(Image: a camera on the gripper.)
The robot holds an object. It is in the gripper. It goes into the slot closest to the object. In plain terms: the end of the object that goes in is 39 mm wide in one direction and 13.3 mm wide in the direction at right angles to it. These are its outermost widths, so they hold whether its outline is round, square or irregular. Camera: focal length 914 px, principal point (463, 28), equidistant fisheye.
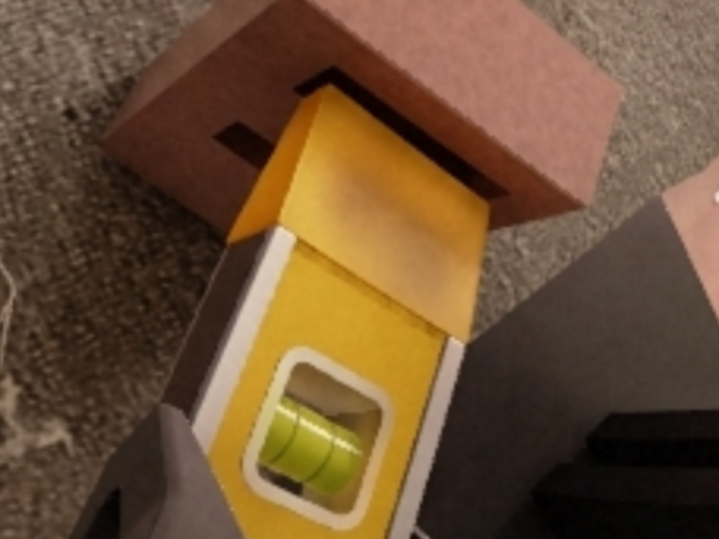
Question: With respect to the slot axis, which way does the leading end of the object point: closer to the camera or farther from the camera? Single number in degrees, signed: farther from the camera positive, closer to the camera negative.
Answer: 7

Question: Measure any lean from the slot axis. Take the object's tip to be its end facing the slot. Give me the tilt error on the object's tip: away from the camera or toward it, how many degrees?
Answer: Away from the camera, 7°
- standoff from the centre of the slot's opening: 2.9 mm

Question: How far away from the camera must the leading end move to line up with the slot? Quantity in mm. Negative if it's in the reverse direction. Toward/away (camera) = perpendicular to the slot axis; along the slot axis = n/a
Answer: 1.6
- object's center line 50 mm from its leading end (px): (305, 409)
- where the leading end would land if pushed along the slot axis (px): (405, 139)
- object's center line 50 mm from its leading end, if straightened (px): (285, 410)
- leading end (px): (399, 152)
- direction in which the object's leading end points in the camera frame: [0.25, -0.70, 0.67]
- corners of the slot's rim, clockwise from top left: (291, 89), (333, 64), (511, 194), (460, 208)
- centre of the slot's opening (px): (402, 142)

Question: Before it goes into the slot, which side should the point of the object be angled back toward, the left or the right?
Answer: It should be angled back toward the right.

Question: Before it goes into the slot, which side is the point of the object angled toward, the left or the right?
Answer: It's angled toward the left.
